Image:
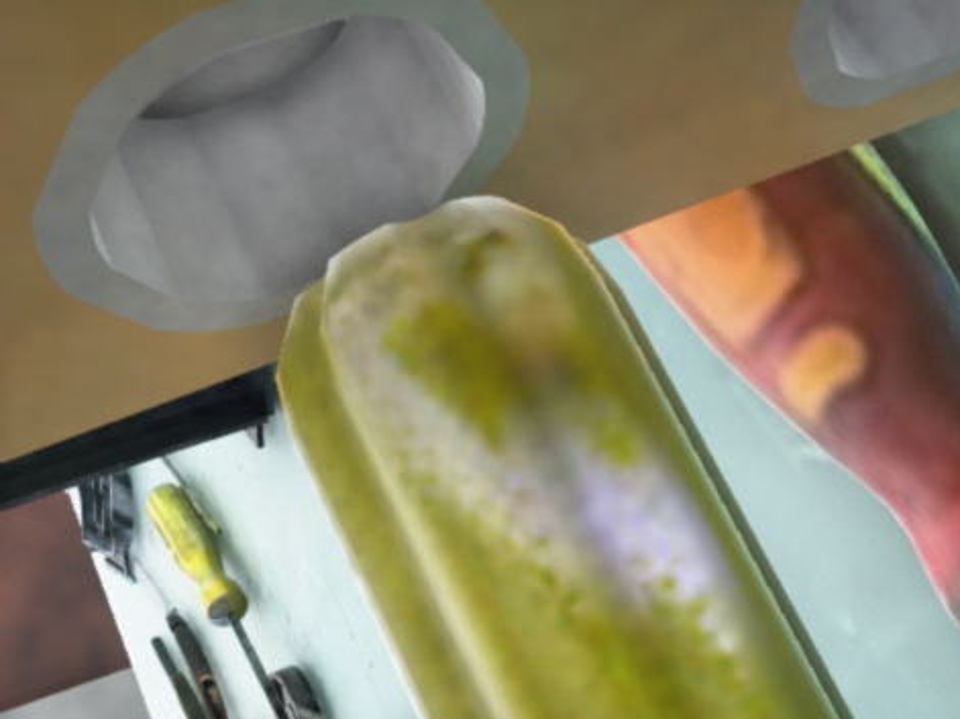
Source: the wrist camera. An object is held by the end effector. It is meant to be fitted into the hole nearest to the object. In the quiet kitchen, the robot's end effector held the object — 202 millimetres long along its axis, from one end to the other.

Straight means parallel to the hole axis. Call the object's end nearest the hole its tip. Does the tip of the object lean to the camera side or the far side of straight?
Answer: It leans to the camera side, by 9°.
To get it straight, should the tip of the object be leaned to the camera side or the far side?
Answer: Lean it 9° to the far side.
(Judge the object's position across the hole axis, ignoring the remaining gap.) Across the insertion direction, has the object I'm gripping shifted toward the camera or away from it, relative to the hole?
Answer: It has shifted away from the camera.
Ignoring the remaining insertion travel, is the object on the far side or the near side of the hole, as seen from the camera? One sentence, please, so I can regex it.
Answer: It is on the far side.
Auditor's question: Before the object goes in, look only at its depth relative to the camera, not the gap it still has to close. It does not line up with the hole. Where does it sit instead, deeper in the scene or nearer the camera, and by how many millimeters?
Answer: Deeper in the scene, 4.2 mm
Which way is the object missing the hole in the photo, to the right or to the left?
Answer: It's missing it to the right.
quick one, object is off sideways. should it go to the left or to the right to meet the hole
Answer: to the left
